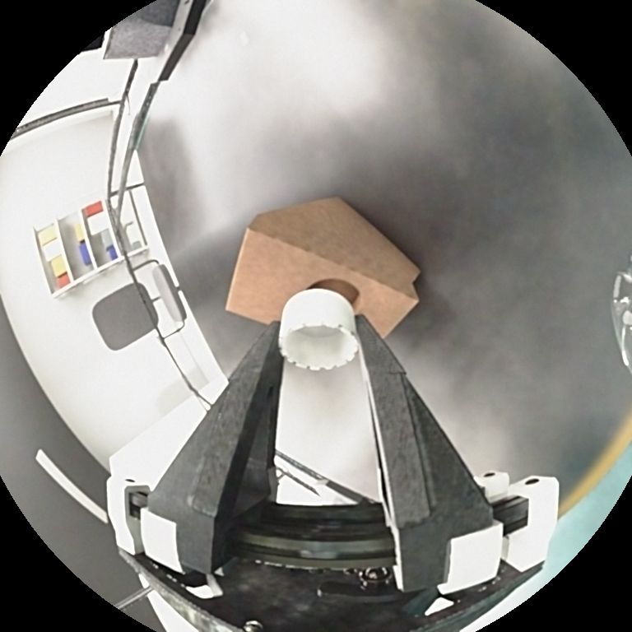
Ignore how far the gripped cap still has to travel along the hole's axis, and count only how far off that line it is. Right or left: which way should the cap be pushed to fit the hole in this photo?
It should be pushed to the right.
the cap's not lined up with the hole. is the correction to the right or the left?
to the right
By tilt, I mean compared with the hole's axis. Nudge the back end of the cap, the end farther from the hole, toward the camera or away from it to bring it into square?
Toward the camera
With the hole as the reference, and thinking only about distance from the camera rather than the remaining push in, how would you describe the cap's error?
Closer to the camera than the target
